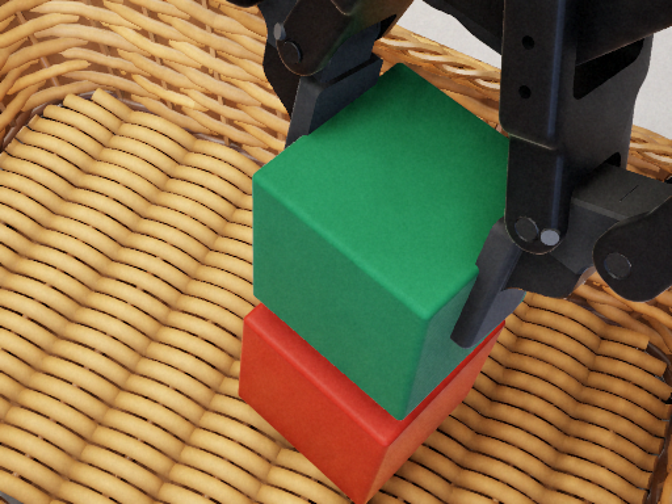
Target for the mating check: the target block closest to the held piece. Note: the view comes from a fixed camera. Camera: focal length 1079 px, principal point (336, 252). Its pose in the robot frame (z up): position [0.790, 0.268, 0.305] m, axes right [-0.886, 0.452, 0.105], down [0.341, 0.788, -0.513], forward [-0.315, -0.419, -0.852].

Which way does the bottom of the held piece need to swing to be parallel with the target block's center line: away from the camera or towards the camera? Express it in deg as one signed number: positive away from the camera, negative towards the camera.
+1.6

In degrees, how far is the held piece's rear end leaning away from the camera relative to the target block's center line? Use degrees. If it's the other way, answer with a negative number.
+1.6

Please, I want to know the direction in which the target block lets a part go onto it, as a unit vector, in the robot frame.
[0.00, 0.00, -1.00]

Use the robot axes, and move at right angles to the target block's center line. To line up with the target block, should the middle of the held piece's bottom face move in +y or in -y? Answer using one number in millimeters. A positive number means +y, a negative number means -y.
+0.5

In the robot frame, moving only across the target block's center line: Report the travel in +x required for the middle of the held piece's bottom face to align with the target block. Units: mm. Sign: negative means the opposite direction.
+2.4

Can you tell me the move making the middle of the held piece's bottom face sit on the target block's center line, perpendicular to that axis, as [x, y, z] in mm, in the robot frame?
[2.4, 0.5, 0.0]

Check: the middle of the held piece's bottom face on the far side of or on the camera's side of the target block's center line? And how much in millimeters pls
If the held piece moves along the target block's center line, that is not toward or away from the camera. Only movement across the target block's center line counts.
Far side, 2.0 mm

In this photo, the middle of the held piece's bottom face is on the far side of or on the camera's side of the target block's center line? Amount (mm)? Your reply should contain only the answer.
Far side, 2.0 mm

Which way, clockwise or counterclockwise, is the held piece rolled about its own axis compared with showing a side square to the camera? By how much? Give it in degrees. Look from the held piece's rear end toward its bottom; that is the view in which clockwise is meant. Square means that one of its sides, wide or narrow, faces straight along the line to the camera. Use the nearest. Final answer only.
Clockwise, 32.1 degrees

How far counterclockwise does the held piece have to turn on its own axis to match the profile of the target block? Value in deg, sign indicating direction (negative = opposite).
+1.2

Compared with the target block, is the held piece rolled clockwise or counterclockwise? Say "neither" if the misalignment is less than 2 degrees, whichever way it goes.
neither
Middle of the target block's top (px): (376, 318)
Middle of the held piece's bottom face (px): (388, 297)
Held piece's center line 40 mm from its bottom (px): (407, 204)
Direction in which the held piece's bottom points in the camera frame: [-0.06, 0.55, 0.83]
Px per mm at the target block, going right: 3.9
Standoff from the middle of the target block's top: 8.4 mm
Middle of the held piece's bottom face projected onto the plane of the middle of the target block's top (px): (384, 313)
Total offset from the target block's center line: 2.5 mm
